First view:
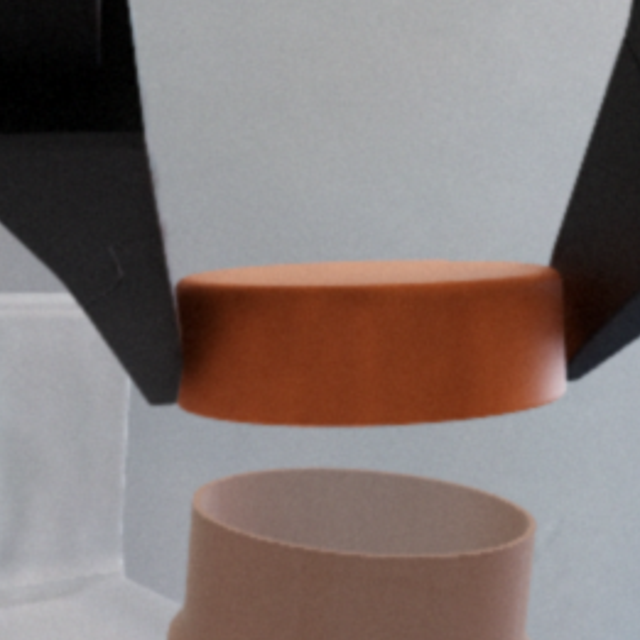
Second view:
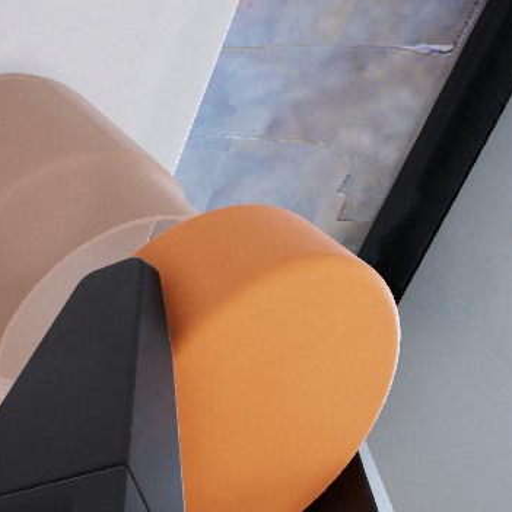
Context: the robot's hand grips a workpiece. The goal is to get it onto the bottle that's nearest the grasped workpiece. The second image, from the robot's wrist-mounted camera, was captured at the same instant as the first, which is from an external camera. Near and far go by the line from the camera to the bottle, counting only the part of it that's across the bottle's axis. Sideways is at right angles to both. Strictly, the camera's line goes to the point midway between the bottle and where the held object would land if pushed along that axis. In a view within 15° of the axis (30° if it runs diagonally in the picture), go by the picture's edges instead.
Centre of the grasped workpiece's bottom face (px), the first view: (372, 394)
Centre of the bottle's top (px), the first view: (365, 507)
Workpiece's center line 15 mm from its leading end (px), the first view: (370, 291)
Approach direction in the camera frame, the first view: [-0.10, 0.99, 0.11]
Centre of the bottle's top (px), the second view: (125, 334)
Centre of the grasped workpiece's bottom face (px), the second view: (206, 357)
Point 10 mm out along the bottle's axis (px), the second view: (157, 369)
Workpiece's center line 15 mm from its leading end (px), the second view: (260, 409)
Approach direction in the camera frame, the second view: [-0.62, -0.51, 0.59]
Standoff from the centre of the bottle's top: 15.1 mm
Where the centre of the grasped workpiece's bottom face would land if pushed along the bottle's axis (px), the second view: (157, 305)
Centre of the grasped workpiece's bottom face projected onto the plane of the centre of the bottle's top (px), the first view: (363, 495)
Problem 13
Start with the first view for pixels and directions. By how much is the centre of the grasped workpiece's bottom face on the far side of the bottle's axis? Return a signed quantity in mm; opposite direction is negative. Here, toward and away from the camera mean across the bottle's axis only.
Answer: +7.3
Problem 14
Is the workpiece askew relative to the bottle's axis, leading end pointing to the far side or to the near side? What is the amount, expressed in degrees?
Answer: Near side, 1 degree
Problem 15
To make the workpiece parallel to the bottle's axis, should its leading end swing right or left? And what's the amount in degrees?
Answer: Left, 7 degrees
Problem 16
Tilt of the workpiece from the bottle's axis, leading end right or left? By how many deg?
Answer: Right, 7 degrees
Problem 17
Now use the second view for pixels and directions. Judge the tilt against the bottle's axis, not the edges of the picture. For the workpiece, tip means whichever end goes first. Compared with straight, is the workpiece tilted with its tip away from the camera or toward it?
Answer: It's tilted with its tip away from the camera.
